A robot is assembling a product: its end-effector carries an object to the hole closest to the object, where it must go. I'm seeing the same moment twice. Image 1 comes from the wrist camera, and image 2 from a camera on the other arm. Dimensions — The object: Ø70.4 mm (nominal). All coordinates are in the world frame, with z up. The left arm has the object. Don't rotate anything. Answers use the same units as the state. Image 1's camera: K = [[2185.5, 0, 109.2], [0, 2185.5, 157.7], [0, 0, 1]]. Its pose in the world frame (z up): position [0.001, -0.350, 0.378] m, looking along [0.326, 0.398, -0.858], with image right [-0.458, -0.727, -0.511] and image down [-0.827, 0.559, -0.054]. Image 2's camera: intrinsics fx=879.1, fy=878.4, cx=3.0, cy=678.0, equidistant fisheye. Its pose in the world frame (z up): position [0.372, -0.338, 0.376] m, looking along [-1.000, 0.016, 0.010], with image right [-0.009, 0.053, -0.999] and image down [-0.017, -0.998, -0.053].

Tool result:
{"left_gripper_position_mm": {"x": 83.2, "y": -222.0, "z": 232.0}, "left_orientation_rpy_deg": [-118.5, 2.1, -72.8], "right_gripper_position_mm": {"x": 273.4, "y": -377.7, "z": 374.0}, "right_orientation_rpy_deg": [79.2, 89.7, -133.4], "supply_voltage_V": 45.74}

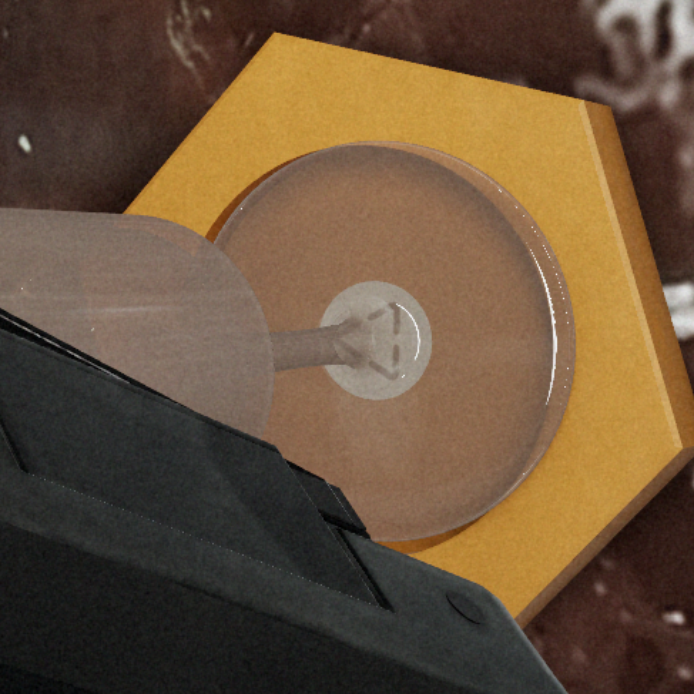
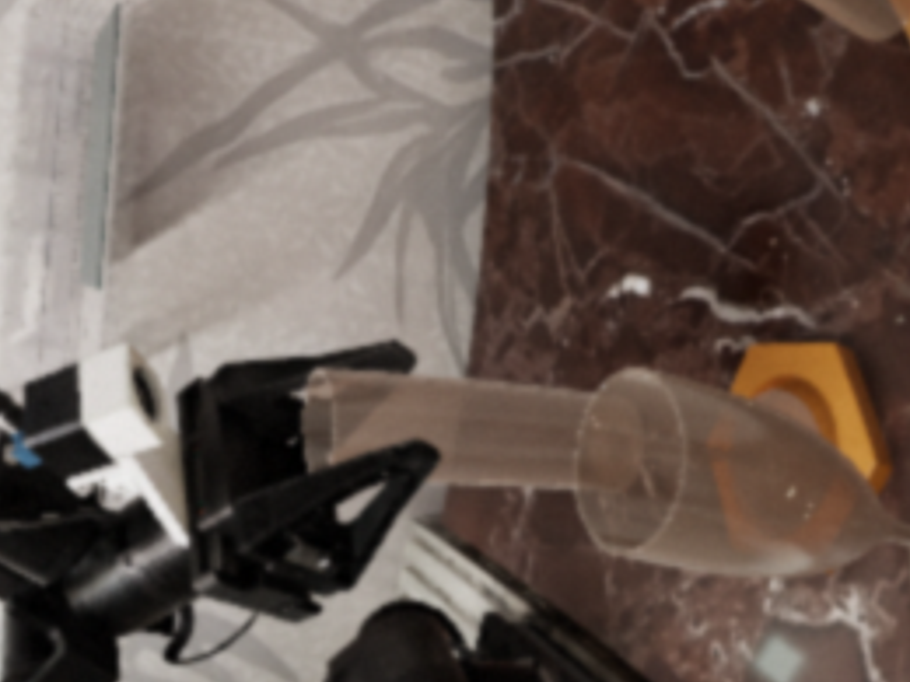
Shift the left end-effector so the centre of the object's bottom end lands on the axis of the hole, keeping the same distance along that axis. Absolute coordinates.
{"x": 85.1, "y": -215.0, "z": 232.0}
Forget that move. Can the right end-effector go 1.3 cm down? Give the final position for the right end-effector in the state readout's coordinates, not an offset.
{"x": 273.4, "y": -377.7, "z": 361.0}
